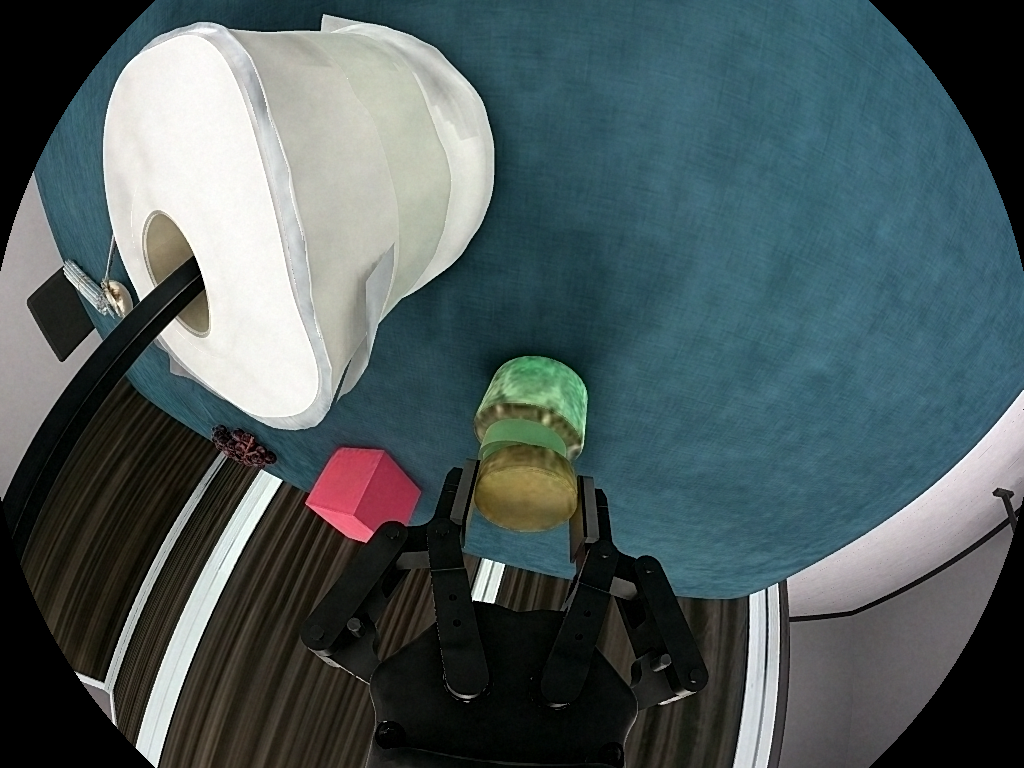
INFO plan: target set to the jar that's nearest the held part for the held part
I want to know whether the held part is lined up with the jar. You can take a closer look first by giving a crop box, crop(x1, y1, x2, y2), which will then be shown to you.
crop(450, 390, 630, 570)
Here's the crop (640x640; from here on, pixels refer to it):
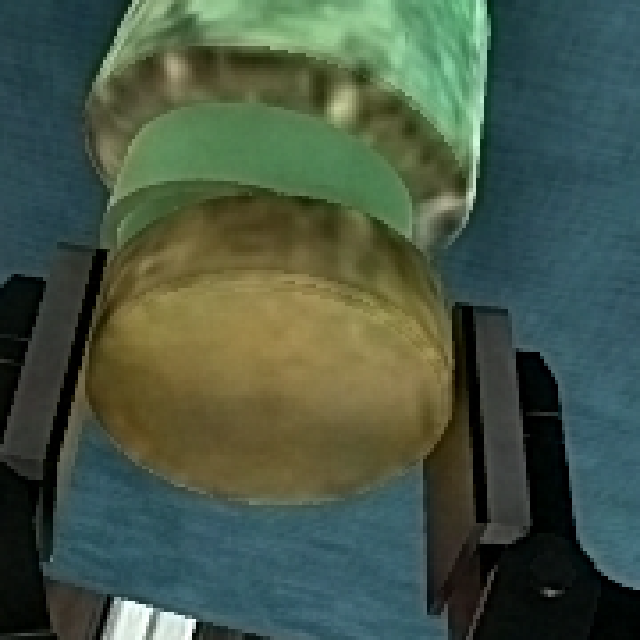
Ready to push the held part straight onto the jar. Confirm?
Not yet. Swing the held part's rear end 7 degrees left and 13 degrees farther from the camera, pivoting on its leading end. Move the held part 5.3 mm left. Then push it straight on.
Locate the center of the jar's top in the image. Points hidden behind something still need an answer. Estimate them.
[246, 273]
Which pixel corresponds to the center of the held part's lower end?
[274, 320]
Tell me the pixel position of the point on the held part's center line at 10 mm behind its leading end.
[269, 377]
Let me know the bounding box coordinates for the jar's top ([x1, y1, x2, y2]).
[98, 180, 398, 351]
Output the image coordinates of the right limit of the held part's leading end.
[444, 347]
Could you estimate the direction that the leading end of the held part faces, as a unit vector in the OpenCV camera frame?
[0.10, -0.54, 0.83]
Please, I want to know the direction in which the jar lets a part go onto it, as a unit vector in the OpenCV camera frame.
[0.24, -0.69, 0.68]
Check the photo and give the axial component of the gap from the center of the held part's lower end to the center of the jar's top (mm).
6.2
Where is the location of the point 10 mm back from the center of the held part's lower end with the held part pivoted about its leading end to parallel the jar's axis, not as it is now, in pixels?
[257, 384]
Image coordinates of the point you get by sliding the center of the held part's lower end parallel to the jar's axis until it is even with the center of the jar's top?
[284, 282]
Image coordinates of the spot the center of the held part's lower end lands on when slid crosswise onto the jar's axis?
[236, 311]
